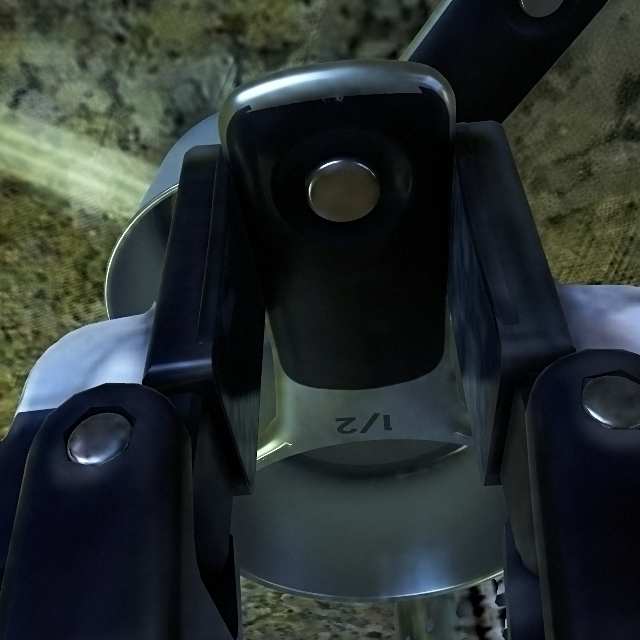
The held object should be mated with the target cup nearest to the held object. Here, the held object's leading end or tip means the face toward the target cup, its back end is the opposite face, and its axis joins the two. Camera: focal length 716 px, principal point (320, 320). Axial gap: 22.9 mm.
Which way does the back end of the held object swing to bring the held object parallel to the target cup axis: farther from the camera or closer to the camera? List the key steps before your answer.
If it were straight, the held object would be seen about 47° from end-on
It's seen about 54° from end-on
Its back end leans 54 - 47 = 7° farther from the camera, so its leading end points closer to the camera
=> closer
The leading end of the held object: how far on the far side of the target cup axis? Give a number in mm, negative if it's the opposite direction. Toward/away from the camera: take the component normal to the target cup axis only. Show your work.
Leading end at (370, 400), target cup at (276, 315)
Gap along the axis ≈ 22.9 mm
Pushed straight in, it lands at (363, 335)
Its miss has a component of 23.2 px farther from the camera
Scale that way ≈ 2.9 px/mm
Offset = 23.2 / 2.9 = 8.0 mm
=> 8.0
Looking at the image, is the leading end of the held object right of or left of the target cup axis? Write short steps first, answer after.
Leading end at (370, 400), target cup at (276, 315)
Gap along the axis ≈ 22.9 mm
Pushed straight in, it lands at (363, 335)
Its miss has a component of 86.3 px right
Scale that way ≈ 3.85 px/mm
Offset = 86.3 / 3.85 = 22.4 mm
=> right
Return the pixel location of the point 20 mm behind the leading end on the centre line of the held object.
(376, 473)
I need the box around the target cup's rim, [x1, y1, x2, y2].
[110, 170, 440, 423]
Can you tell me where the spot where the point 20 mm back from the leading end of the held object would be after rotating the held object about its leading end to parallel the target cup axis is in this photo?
(376, 467)
